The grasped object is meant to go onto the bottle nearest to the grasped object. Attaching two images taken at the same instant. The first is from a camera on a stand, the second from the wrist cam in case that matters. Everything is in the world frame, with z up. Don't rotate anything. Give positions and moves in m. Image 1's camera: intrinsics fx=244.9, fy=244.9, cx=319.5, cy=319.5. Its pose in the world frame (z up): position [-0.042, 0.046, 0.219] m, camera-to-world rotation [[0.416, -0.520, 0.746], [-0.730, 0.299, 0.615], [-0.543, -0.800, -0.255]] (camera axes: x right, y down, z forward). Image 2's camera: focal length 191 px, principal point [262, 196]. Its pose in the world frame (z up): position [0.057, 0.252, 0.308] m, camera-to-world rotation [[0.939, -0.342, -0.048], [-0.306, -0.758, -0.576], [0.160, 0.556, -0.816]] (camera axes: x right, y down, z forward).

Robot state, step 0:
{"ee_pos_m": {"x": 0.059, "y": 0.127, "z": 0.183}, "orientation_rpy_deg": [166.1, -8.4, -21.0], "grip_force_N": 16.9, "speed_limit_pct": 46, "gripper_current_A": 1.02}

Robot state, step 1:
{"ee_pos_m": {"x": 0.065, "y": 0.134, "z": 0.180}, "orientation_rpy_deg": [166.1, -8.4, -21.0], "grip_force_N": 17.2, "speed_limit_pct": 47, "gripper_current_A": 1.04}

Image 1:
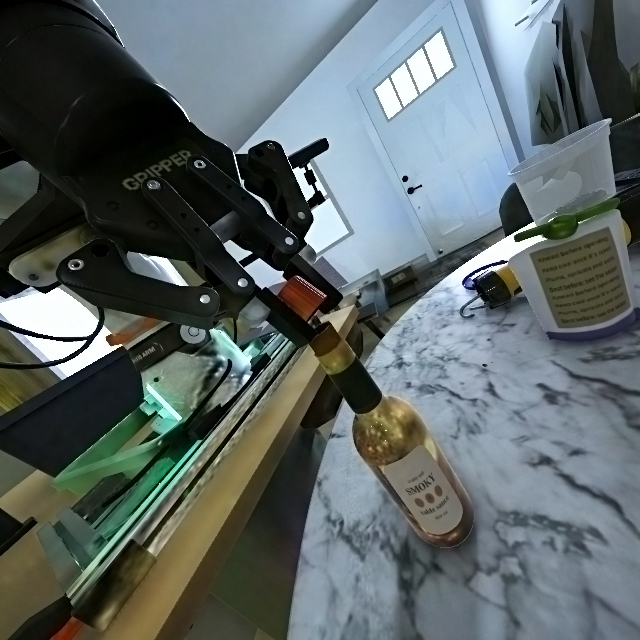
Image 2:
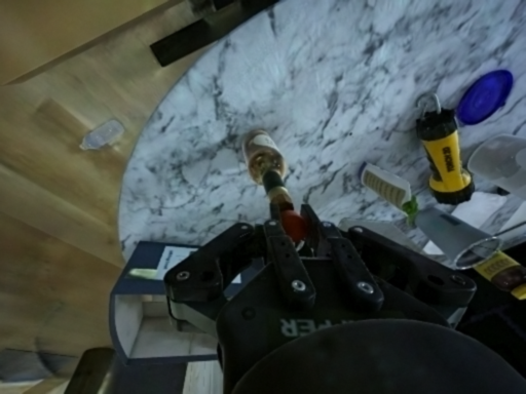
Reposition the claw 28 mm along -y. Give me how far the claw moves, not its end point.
{"x": 0.000, "y": -0.028, "z": 0.000}
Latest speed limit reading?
47%
